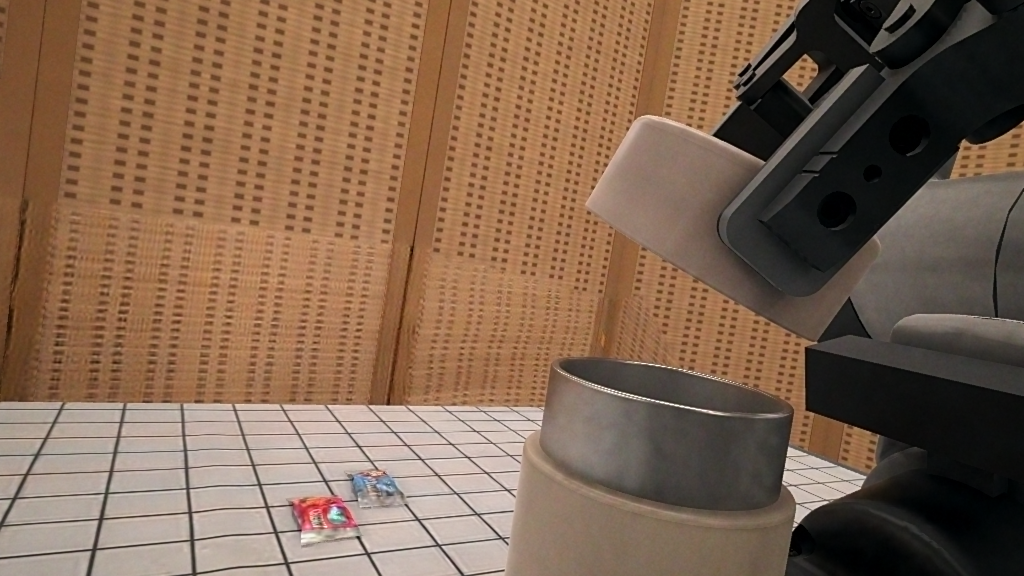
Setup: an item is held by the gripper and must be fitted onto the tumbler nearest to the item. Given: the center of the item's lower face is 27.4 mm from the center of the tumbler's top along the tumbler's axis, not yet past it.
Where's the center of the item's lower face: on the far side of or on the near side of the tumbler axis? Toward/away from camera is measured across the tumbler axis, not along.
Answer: far side
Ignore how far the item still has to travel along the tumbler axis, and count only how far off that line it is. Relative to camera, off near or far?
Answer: Far
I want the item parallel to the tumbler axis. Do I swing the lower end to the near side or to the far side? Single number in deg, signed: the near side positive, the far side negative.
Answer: +5
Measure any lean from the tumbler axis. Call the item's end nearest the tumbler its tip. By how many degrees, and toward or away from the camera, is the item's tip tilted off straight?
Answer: 5 degrees, away from the camera.
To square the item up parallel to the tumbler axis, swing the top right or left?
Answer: left
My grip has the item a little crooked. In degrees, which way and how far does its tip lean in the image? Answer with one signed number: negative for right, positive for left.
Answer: 23°
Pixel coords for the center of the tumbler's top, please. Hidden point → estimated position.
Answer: (667,380)
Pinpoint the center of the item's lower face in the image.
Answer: (694,270)
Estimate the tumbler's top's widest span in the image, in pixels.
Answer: 248 px
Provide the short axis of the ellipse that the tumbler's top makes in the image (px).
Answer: 37 px
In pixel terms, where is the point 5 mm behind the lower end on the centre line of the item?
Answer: (705,253)
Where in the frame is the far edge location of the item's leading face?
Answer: (697,266)
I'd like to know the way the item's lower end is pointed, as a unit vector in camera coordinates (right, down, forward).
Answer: [-0.49, 0.85, 0.22]
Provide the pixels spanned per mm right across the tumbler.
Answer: 4.3
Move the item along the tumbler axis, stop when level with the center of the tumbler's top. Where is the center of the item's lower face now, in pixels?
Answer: (676,378)
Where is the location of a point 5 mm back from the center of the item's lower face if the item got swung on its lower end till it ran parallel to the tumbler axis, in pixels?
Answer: (697,250)
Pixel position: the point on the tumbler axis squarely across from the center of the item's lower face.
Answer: (685,268)
